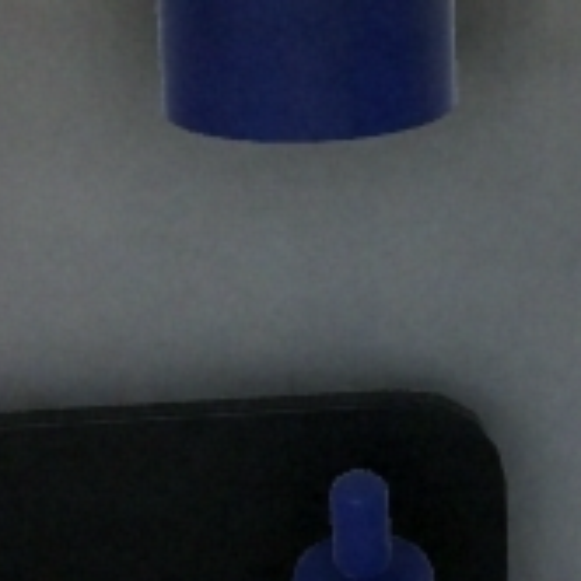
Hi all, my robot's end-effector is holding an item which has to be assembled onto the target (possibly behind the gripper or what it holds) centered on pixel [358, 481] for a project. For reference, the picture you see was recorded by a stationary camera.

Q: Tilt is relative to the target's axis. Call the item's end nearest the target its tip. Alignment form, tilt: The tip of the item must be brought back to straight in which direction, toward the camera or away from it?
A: The tip must be brought back 5.9° away from the camera.
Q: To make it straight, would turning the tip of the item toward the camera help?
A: No
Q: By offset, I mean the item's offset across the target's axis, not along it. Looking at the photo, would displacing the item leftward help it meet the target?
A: No
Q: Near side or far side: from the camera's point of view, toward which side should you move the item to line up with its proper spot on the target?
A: Far side
